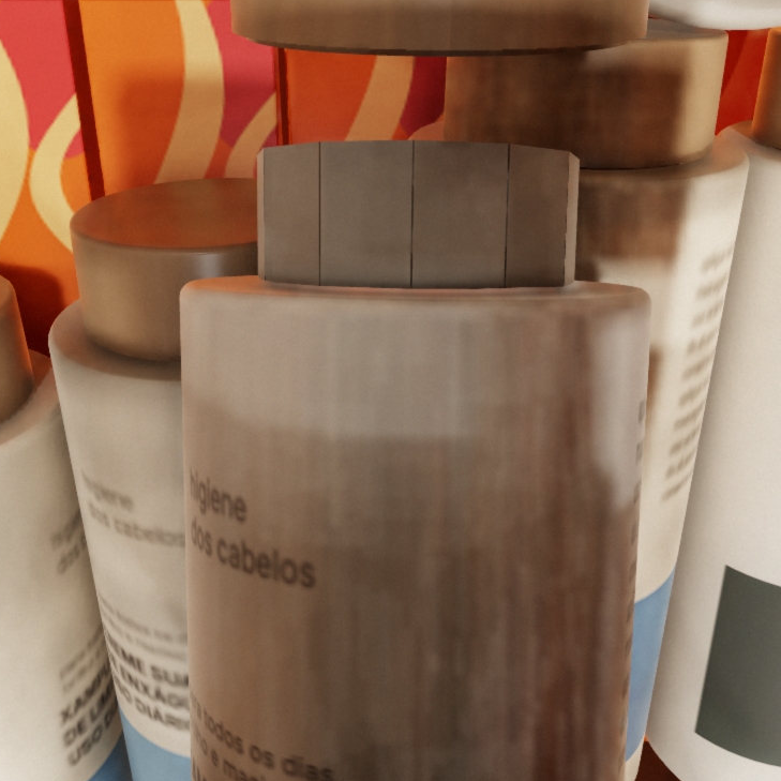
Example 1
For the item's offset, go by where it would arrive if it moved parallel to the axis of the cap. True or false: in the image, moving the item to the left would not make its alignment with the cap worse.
False
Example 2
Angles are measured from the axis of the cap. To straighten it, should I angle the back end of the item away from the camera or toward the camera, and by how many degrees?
Away from the camera, 16 degrees
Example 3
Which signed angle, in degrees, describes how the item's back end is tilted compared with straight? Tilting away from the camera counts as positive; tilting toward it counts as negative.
-16°
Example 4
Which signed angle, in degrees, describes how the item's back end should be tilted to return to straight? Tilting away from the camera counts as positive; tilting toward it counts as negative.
+16°
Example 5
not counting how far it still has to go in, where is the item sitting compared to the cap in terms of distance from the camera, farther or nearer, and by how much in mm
farther, 4 mm
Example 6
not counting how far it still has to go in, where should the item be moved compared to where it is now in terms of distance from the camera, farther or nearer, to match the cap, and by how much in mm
nearer, 4 mm
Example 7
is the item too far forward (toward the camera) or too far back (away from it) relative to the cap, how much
too far back, 4 mm
